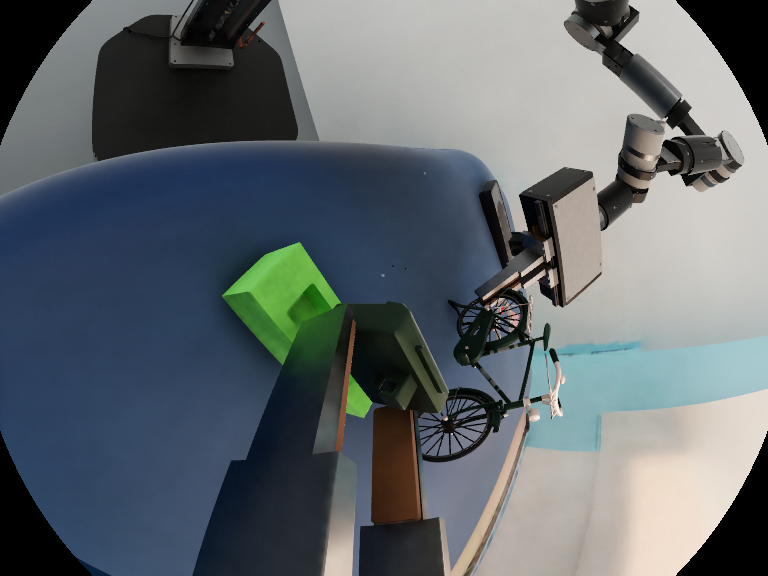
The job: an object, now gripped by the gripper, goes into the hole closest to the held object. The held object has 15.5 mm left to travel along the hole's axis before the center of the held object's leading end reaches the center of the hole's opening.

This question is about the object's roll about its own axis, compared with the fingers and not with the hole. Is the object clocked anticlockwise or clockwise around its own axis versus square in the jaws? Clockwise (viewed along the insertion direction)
Clockwise
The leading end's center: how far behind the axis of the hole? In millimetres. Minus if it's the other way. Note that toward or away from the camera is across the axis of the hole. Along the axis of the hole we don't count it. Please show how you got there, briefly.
Leading end at (355, 357), hole at (331, 338)
Gap along the axis ≈ 15.5 mm
Pushed straight in, it lands at (328, 353)
Its miss has a component of 1.7 px toward the viewer
Scale that way ≈ 1.81 px/mm
Offset = 1.7 / 1.81 = 0.9 mm
Final answer: -0.9
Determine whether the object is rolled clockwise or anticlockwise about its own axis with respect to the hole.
Clockwise
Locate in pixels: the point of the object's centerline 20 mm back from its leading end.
(399, 361)
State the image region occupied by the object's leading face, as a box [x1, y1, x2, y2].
[314, 301, 387, 403]
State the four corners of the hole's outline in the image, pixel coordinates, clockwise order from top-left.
(312, 281), (368, 357), (350, 387), (285, 312)
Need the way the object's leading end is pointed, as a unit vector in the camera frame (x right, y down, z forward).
[-0.79, 0.08, 0.61]
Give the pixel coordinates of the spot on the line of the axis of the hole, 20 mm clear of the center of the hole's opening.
(367, 340)
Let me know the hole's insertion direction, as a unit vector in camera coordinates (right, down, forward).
[-0.79, 0.08, 0.61]
